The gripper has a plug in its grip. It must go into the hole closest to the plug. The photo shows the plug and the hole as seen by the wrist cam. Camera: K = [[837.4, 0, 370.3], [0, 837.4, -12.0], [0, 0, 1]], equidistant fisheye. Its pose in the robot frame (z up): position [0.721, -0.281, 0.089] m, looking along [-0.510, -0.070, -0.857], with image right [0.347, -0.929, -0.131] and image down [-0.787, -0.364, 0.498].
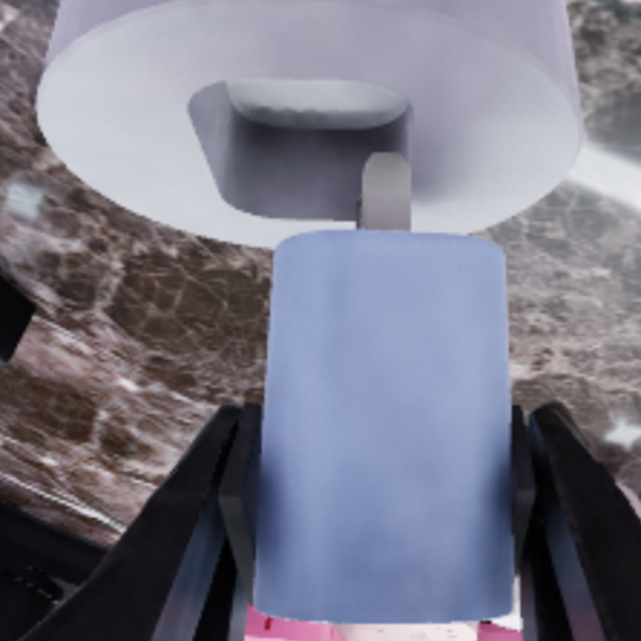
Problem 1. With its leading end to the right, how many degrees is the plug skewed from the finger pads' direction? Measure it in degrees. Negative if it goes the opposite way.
-0.3
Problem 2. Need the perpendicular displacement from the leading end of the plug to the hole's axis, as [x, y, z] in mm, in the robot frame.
[-3.3, 9.8, 1.4]
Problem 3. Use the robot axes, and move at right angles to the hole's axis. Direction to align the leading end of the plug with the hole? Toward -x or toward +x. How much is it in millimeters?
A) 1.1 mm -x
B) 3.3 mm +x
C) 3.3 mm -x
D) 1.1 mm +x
C
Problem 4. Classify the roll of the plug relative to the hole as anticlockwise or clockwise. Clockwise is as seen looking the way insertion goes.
clockwise
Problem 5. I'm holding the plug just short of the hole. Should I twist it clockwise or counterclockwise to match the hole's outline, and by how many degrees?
Counterclockwise, 5.2 degrees.
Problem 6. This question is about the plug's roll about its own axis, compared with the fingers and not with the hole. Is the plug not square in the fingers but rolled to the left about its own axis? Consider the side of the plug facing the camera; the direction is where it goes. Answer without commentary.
no
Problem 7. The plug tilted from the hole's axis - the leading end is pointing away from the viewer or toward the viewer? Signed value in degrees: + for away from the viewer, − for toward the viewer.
-1.3
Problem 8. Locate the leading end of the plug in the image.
(382, 173)
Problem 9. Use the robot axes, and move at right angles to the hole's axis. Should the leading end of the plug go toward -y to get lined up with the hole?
no
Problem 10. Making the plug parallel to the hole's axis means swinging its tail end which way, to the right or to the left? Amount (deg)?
0.5° right
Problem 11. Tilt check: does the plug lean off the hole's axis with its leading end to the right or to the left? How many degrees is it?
0.5° right
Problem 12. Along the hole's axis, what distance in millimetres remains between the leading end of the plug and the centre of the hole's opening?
1.5 mm
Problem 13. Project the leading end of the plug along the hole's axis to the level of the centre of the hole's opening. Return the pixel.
(382, 163)
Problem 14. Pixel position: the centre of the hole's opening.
(307, 161)
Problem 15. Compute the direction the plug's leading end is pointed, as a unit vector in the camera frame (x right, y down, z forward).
[0.02, -0.80, 0.59]
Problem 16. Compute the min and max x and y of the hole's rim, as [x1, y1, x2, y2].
[187, 79, 415, 220]
